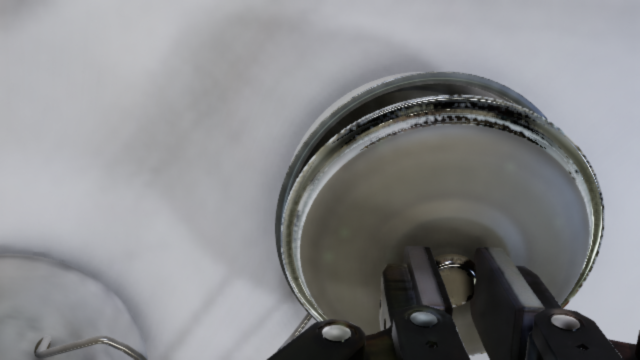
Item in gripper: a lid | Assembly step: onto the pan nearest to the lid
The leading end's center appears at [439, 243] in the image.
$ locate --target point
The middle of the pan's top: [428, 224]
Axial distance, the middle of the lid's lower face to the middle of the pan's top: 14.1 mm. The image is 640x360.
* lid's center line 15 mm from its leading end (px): [447, 274]
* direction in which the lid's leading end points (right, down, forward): [0.02, -0.49, 0.87]
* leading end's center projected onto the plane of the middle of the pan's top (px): [426, 224]

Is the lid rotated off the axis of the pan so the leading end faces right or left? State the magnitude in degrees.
7° right

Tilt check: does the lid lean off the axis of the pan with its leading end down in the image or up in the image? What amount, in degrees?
10° up

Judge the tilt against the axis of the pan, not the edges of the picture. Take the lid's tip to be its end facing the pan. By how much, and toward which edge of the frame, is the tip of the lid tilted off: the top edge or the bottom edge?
10° toward the top edge
